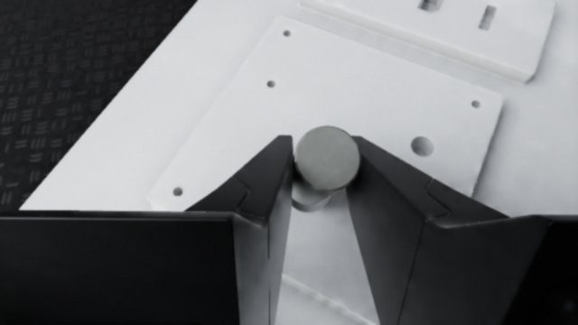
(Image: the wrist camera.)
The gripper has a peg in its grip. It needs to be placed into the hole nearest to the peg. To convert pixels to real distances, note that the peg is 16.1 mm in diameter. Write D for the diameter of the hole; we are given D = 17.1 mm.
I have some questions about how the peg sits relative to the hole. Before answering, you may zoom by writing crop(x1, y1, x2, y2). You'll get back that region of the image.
crop(190, 30, 420, 260)
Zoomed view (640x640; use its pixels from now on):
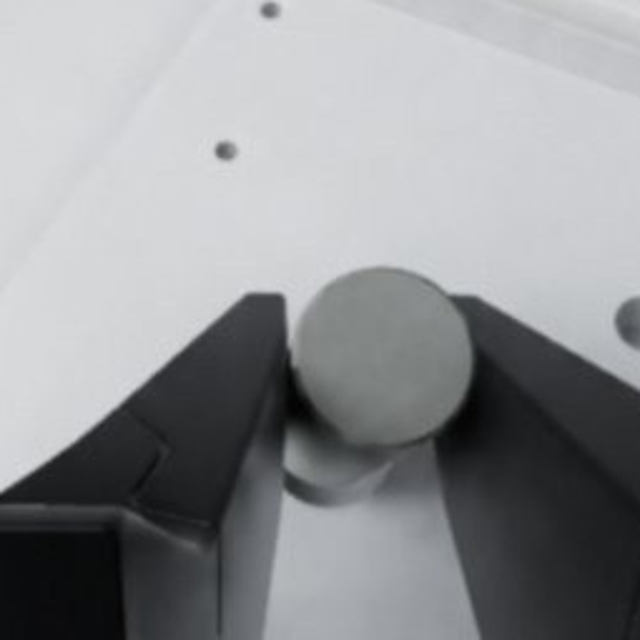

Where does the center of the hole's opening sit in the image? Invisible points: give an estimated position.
[330, 446]

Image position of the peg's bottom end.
[329, 426]

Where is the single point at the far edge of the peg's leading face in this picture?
[332, 367]

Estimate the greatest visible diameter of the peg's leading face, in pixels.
122

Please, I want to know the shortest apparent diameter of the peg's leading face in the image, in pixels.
119

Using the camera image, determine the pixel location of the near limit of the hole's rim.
[328, 507]

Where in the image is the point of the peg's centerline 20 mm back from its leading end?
[346, 405]

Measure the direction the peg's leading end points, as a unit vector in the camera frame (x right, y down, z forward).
[-0.05, 0.18, 0.98]

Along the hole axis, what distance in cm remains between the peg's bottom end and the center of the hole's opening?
0.62 cm

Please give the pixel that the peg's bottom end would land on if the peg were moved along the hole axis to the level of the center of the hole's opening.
[328, 443]

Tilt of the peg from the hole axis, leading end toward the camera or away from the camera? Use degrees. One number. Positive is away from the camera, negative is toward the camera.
15

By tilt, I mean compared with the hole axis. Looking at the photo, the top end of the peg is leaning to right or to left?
right
